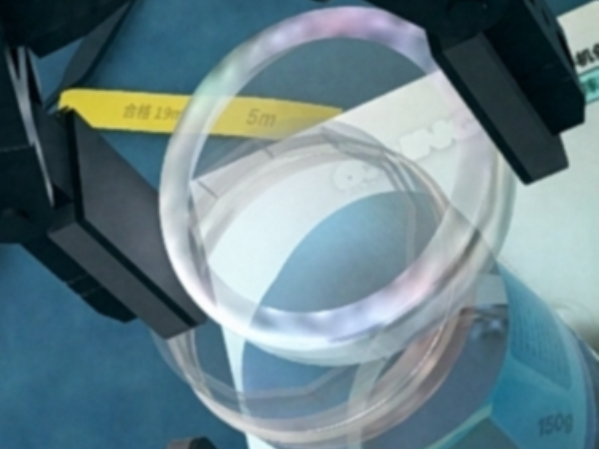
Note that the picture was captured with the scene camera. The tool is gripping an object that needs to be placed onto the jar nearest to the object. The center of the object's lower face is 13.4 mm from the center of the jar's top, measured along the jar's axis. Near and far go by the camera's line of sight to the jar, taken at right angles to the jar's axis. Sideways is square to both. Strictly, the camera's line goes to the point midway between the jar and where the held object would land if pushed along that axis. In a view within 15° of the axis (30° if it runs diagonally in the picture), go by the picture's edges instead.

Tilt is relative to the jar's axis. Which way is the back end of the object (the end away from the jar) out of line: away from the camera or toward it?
Toward it

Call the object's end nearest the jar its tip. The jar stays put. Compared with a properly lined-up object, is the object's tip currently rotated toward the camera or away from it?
The tip is rotated 5° away from the camera.

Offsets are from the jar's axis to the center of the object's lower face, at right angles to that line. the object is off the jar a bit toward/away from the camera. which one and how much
toward, 10 mm

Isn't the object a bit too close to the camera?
Yes
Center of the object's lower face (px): [344, 194]
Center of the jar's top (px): [278, 257]
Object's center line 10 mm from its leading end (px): [320, 175]
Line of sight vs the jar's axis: 34°
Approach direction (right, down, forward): [0.51, 0.34, 0.79]
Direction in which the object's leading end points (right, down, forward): [0.48, 0.26, 0.84]
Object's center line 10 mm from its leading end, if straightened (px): [318, 169]
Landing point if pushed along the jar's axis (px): [378, 225]
